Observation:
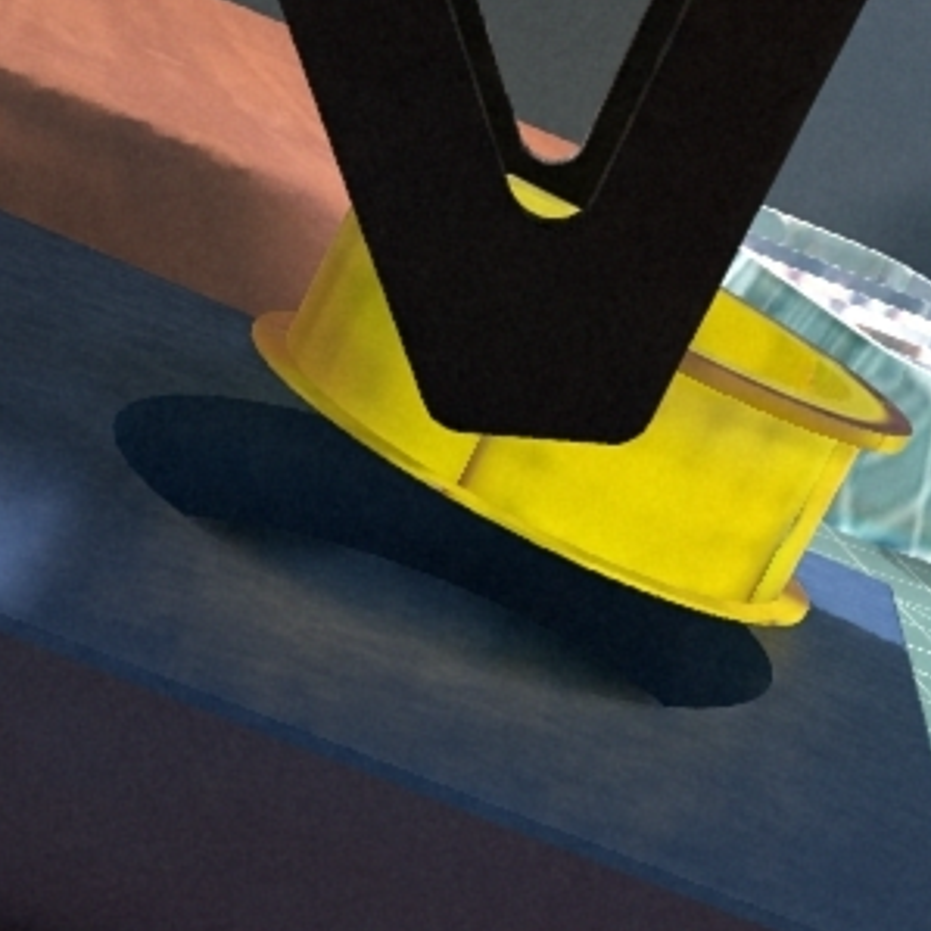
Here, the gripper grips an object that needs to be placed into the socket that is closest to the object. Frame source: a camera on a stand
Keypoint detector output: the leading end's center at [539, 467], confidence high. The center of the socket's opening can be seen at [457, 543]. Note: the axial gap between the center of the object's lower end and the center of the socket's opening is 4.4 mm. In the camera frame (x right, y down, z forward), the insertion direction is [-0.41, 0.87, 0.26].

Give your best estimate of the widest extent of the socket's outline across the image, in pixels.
707 px

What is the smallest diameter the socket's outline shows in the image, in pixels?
182 px

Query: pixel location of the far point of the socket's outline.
[490, 471]

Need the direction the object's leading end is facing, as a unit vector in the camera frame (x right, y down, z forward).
[-0.49, 0.84, 0.22]

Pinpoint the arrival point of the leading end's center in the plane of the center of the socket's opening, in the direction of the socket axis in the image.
[518, 517]

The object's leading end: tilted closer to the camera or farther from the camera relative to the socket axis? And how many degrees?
Closer, 1°

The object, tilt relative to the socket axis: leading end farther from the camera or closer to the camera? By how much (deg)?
Closer, 1°

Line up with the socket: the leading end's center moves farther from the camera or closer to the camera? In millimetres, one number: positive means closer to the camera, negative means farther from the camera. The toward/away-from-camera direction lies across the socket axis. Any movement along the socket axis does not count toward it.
14.8

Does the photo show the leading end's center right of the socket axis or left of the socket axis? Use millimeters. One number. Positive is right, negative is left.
3.5

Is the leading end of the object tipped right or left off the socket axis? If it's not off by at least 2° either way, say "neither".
Left

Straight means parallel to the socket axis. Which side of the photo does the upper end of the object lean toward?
The right.
